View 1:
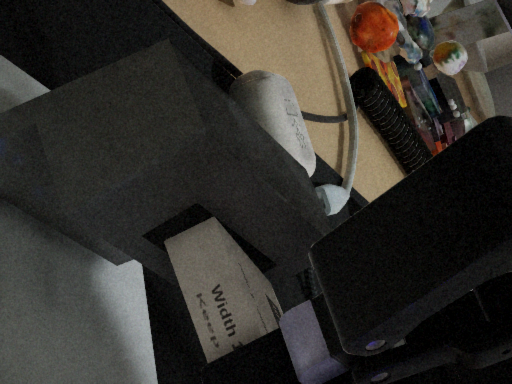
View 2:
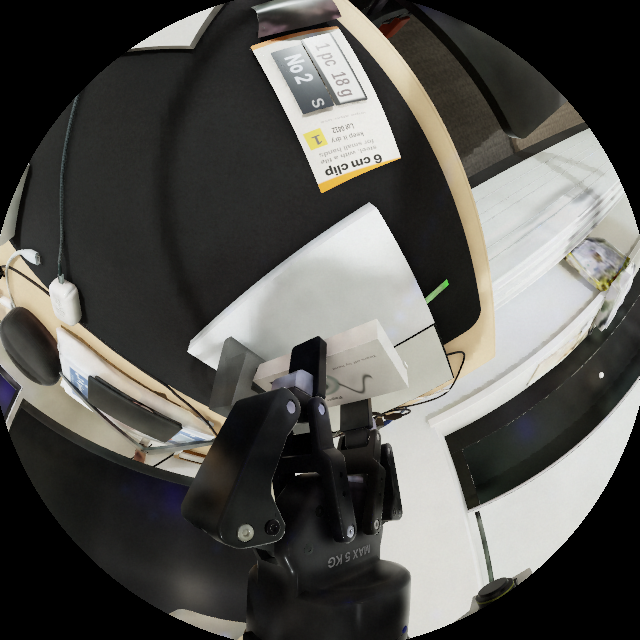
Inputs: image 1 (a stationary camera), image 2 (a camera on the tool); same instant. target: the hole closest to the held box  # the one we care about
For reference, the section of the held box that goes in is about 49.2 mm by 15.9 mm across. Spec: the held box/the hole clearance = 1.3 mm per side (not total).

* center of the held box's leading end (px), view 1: (219, 262)
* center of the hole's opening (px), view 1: (213, 251)
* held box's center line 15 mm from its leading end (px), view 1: (236, 305)
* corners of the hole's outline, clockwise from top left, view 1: (141, 235), (197, 202), (278, 265), (227, 294)
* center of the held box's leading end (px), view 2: (278, 390)
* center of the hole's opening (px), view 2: (278, 392)
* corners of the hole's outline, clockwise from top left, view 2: (256, 367), (300, 395), (297, 414), (250, 389)
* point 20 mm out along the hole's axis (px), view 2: (297, 388)
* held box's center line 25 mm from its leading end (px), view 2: (302, 384)
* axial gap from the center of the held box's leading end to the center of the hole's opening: 3 mm
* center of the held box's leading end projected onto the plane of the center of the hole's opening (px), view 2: (275, 391)
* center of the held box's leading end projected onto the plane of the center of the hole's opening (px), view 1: (216, 255)

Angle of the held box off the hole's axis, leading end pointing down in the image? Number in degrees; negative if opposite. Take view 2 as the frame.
+0.3

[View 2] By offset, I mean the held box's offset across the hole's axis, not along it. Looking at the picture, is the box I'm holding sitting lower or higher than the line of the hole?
higher

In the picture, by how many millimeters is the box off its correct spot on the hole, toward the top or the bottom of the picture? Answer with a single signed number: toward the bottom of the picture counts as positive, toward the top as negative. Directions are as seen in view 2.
-2 mm

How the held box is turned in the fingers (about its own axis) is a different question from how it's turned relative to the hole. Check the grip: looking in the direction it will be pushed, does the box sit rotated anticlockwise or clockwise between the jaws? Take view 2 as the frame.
It sits rotated clockwise between the jaws.

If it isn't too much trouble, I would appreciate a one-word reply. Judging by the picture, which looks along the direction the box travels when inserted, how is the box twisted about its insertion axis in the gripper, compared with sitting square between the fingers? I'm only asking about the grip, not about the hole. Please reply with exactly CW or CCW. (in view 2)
CW

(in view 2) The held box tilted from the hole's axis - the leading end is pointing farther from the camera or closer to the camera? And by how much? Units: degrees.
0.2 deg farther

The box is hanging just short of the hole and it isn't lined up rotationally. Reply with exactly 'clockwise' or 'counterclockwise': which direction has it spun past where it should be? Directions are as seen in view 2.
clockwise

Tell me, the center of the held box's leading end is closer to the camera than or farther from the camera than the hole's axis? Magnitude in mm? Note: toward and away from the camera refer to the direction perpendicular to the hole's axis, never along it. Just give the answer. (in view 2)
2 mm closer

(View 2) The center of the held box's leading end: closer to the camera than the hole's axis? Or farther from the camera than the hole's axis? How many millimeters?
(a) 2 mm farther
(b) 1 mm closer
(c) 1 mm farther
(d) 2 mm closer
d
